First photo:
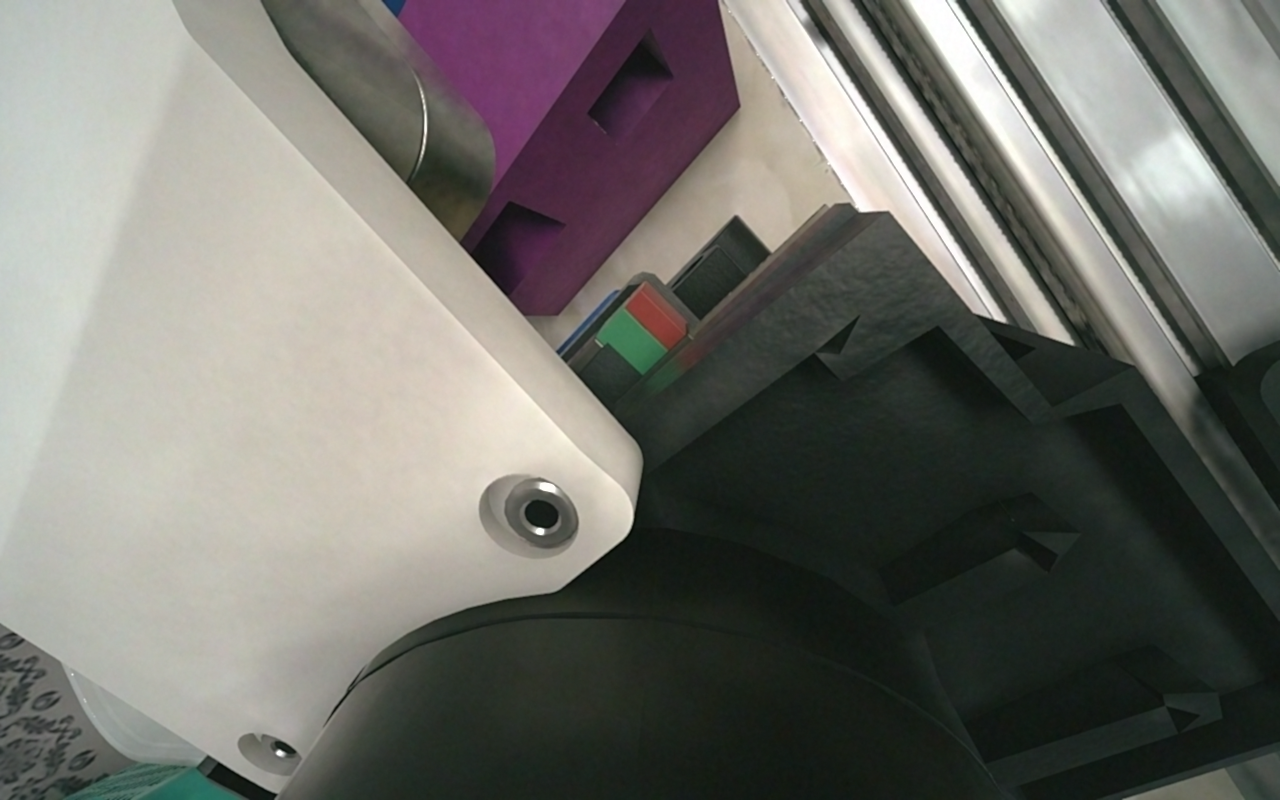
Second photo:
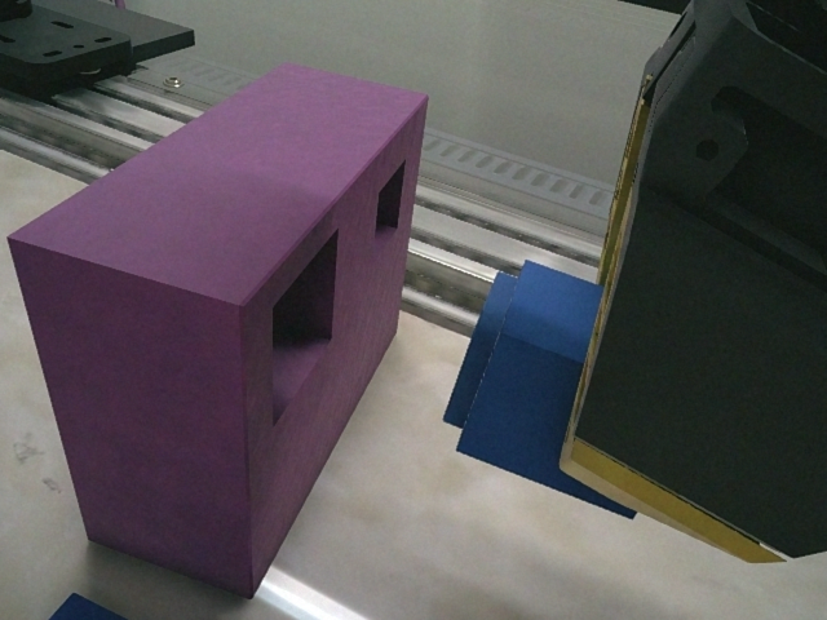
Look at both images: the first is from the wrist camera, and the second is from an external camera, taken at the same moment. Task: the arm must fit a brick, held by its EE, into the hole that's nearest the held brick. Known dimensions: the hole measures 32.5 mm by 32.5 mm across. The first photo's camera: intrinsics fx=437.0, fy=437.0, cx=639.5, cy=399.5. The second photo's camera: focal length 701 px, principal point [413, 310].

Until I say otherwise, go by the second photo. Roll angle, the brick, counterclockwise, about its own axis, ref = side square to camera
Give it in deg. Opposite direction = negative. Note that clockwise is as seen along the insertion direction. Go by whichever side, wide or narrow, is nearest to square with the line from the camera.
+35
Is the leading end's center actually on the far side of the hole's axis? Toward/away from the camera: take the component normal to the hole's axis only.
yes
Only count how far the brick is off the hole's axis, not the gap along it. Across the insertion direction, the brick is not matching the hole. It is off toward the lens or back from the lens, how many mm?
Back from the lens, 4.1 mm.
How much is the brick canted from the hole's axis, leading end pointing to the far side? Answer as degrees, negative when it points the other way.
-3
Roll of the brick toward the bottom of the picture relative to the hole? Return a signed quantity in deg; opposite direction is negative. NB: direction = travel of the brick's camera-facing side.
-4
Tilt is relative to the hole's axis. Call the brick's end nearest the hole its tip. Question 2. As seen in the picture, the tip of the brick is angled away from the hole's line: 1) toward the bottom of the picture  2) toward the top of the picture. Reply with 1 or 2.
2
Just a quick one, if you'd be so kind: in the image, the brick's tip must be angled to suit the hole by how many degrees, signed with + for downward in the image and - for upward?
+4°
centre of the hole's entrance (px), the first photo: [509, 255]
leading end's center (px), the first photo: [595, 322]
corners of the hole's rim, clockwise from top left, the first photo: [509, 200], [567, 224], [510, 295], [443, 290]
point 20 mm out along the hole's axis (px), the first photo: [551, 302]
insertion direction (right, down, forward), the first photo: [-0.66, -0.75, 0.07]
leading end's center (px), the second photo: [470, 344]
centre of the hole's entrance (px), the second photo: [306, 325]
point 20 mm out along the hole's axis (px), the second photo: [393, 351]
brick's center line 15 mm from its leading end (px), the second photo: [536, 369]
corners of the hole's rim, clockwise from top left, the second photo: [338, 227], [331, 339], [272, 428], [272, 307]
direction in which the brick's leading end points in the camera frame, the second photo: [-0.93, -0.34, 0.11]
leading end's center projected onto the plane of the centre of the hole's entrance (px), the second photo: [319, 301]
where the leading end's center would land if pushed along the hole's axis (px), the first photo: [519, 236]
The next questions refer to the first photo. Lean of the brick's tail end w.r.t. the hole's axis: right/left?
right
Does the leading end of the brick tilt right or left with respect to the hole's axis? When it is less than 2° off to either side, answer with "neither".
neither
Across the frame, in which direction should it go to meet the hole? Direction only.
left
